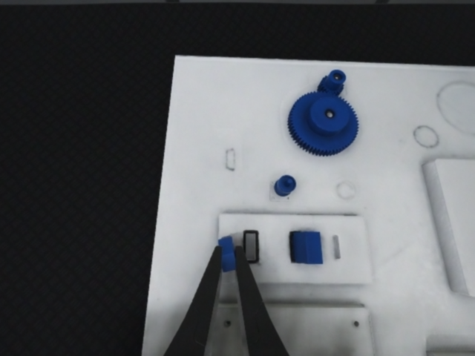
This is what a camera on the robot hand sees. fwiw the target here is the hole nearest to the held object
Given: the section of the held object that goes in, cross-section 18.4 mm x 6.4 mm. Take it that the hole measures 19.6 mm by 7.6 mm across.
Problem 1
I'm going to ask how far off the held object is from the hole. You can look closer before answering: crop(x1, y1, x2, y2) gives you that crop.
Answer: crop(170, 210, 270, 310)
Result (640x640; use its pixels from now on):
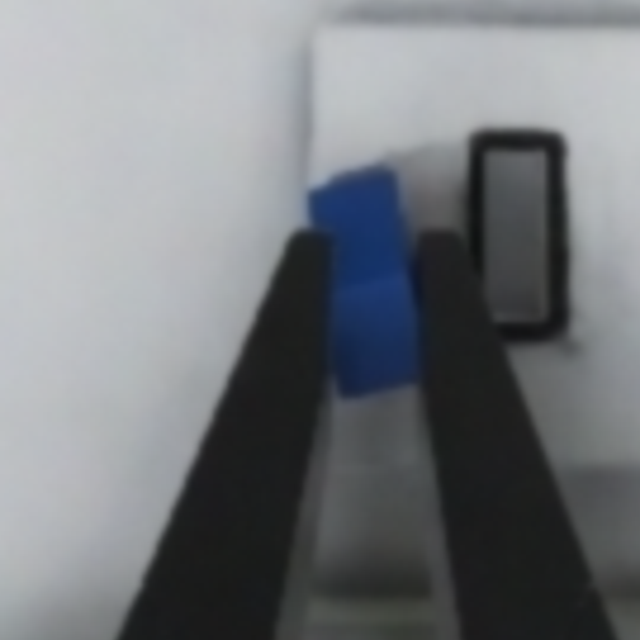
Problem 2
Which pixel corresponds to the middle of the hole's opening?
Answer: [516, 234]
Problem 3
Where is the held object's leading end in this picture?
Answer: [377, 249]
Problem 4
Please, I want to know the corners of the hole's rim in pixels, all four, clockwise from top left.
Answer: [484, 149], [547, 149], [549, 322], [484, 321]
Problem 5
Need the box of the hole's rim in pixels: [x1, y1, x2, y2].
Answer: [484, 149, 549, 322]
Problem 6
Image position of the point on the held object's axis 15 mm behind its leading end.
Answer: [375, 294]
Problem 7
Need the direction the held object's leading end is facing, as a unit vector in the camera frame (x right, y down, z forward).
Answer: [-0.03, 0.04, 1.00]
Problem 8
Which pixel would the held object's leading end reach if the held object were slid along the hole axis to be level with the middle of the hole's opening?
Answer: [377, 245]
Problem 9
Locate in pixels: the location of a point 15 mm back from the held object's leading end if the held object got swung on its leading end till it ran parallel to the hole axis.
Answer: [377, 257]
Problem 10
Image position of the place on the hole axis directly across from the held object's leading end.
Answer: [524, 237]
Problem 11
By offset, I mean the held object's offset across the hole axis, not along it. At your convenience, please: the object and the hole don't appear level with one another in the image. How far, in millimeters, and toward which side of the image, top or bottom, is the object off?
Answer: Toward the bottom, 1 mm
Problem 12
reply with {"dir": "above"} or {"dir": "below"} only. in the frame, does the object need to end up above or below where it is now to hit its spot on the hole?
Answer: {"dir": "above"}
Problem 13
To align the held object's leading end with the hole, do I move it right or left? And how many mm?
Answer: 16 mm right
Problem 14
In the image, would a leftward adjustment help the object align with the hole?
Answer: No
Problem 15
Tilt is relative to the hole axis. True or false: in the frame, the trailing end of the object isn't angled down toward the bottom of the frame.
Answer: False
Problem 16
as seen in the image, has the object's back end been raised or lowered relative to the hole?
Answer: it's been lowered.
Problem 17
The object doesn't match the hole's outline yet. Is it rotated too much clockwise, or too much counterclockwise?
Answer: It's rotated too much counterclockwise.
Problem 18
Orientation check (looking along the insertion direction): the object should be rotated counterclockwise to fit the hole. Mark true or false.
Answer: False
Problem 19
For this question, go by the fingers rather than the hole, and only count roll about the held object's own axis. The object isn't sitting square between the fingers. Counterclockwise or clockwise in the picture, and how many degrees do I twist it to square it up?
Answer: Clockwise, 15°
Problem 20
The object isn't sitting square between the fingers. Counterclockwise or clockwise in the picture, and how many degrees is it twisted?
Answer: Counterclockwise, 15°
